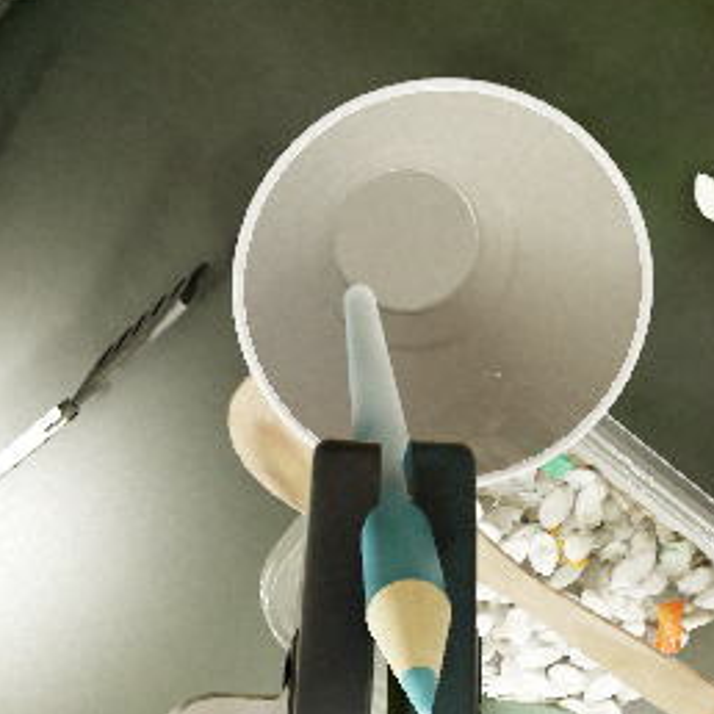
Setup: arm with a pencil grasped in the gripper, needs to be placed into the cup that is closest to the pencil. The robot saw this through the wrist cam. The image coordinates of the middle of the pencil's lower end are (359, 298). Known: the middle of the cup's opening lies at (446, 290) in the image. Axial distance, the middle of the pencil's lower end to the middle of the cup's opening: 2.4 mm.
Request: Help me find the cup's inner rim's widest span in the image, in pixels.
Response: 403 px
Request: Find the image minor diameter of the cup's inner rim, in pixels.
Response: 390 px
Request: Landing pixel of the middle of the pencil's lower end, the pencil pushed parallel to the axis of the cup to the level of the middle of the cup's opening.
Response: (359, 296)
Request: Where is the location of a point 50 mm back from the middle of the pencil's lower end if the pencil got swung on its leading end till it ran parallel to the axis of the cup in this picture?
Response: (361, 332)
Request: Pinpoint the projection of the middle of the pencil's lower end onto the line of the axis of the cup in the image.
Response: (447, 291)
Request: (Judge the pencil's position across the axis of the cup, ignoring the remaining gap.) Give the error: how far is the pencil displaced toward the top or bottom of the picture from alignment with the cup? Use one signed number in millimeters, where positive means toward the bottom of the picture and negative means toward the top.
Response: +1.4 mm
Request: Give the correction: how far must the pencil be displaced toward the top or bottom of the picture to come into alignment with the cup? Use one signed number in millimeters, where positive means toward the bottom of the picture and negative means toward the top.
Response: -1.4 mm
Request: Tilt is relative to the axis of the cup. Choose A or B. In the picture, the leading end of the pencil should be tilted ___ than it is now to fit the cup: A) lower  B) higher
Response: A
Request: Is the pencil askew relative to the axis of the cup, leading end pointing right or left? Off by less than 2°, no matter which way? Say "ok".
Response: ok
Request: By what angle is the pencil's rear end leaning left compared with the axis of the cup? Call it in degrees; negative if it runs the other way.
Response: -0.9
